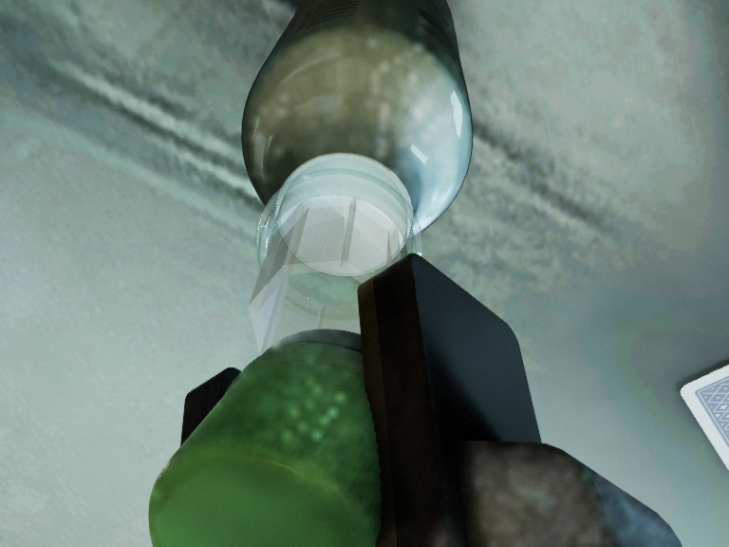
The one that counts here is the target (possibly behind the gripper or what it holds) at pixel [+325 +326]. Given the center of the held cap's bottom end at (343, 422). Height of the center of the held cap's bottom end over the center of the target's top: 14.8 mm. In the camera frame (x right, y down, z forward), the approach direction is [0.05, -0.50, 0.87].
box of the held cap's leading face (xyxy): [246, 327, 447, 508]
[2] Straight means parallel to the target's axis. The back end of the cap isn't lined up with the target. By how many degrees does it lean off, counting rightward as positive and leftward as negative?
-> -15°
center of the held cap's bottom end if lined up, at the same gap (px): (313, 398)
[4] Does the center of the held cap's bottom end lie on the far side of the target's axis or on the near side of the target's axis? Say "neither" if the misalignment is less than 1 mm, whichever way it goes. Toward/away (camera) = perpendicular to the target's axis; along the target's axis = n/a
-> far side
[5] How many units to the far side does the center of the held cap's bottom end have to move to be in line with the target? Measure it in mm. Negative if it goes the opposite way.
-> -3
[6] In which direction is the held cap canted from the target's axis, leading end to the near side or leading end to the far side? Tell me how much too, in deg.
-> 4° to the far side
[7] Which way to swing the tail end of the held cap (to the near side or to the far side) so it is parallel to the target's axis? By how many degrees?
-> 4° to the far side
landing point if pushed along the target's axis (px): (351, 349)
